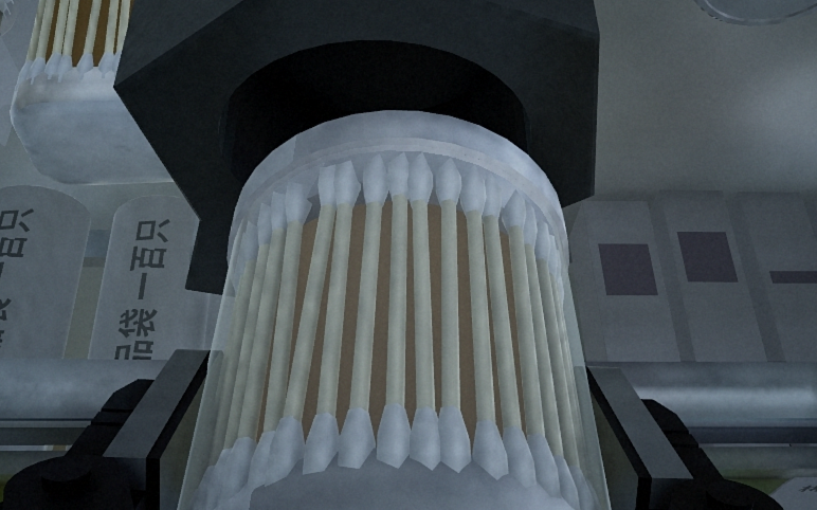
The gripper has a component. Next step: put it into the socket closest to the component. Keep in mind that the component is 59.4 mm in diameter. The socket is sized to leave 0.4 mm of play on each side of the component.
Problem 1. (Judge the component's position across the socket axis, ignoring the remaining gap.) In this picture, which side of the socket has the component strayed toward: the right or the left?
It has strayed toward the right.
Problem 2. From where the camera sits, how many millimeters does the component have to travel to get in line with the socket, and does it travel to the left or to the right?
4.4 mm, to the left
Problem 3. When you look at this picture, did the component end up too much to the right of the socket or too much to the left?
right
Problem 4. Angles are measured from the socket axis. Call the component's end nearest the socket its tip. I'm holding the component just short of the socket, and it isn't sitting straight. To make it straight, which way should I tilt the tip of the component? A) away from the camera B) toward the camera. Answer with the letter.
B
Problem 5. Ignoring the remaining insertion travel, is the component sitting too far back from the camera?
Yes.
